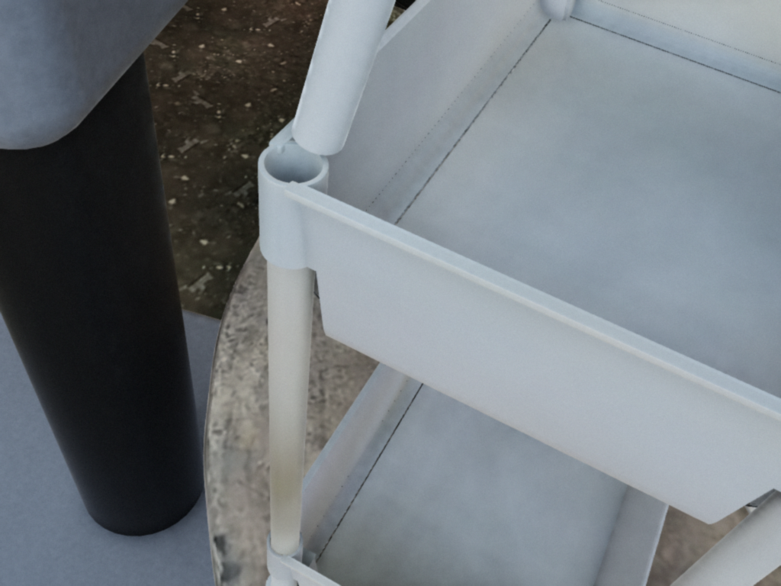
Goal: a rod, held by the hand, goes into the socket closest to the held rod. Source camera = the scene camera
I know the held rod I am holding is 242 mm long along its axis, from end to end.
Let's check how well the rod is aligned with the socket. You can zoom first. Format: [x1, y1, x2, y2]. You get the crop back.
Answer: [170, 0, 430, 260]
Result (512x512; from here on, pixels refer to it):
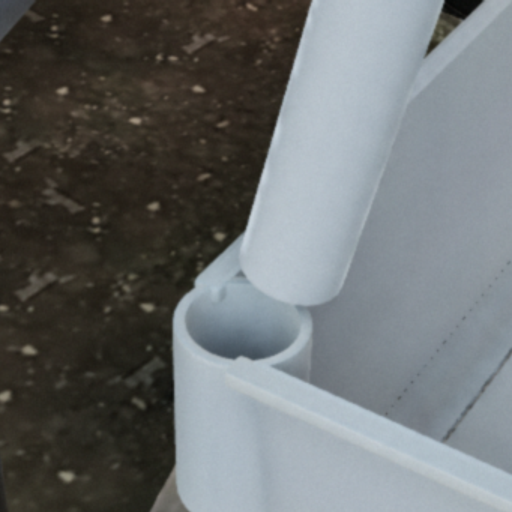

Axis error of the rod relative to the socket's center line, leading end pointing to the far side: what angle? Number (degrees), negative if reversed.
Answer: 0

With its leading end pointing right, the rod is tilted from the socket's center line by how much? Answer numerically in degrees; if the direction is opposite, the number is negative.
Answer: -12

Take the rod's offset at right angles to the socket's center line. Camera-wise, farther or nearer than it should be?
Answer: Farther

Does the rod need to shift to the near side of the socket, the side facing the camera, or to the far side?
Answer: near

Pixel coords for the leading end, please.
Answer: (290, 270)

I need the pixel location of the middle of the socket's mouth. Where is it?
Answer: (243, 320)

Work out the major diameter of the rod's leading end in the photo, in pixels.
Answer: 108 px

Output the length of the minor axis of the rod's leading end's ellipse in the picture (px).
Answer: 66 px

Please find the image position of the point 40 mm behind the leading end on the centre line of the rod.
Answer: (376, 4)

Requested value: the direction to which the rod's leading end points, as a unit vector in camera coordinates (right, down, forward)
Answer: [-0.31, 0.62, 0.72]

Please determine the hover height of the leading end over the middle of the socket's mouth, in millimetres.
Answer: 2.8 mm

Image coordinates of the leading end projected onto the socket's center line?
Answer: (243, 304)

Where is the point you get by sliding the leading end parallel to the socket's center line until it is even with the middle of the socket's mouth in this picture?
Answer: (290, 286)
